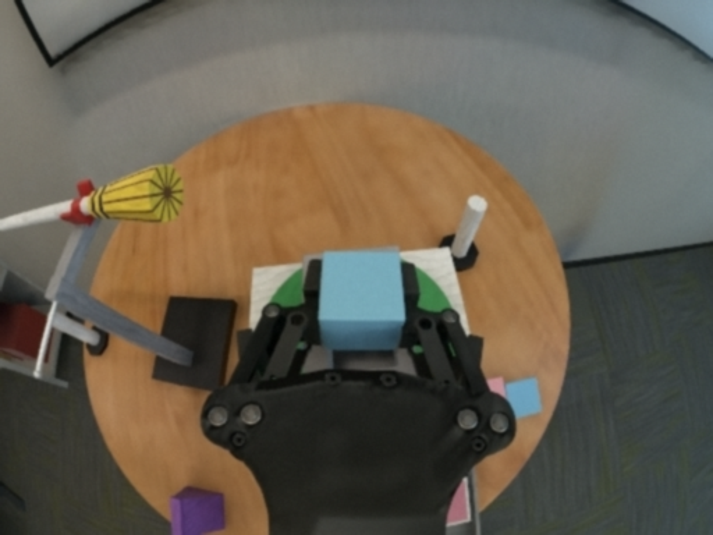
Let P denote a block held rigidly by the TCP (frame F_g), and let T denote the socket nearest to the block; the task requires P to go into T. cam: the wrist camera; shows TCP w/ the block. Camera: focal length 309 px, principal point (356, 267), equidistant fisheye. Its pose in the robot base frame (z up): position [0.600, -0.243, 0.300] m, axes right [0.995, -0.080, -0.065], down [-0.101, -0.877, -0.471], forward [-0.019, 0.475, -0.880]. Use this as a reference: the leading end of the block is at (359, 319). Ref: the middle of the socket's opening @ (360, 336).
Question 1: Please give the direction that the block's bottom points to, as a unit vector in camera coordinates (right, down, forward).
[-0.01, 0.58, 0.81]
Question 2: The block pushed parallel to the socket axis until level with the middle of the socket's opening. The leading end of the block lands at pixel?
(360, 323)
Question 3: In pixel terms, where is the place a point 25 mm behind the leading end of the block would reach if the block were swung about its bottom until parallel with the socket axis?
(355, 297)
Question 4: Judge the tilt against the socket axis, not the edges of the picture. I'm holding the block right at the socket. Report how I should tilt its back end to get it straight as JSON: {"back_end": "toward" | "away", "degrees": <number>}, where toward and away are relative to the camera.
{"back_end": "toward", "degrees": 7}
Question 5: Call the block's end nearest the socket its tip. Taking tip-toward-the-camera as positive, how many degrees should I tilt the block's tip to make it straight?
-7 degrees
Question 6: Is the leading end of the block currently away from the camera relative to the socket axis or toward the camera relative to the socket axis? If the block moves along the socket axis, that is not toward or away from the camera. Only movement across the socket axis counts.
away
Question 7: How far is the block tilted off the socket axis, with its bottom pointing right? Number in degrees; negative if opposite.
-6
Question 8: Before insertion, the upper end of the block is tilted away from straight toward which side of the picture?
Right
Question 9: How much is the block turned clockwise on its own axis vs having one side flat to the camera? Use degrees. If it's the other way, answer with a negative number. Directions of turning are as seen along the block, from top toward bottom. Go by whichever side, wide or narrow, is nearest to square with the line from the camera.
-3
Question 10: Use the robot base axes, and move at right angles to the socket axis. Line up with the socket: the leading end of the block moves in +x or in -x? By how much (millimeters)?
-x, 0.5 mm
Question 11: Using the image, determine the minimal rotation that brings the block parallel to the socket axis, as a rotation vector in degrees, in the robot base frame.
[7, -5, 0]
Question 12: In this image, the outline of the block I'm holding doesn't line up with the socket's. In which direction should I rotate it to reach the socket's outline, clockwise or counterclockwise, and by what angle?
Counterclockwise, 4°.
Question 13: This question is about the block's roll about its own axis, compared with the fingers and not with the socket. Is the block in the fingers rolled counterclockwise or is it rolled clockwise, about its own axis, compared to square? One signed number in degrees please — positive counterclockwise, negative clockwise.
2
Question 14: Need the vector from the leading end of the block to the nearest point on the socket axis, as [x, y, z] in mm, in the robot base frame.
[-0.5, -6.4, 0.0]
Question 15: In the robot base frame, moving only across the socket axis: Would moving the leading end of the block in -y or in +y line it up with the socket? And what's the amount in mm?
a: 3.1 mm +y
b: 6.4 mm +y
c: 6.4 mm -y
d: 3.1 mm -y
c
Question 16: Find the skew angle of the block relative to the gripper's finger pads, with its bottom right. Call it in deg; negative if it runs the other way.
0
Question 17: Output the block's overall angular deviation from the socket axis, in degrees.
9 deg
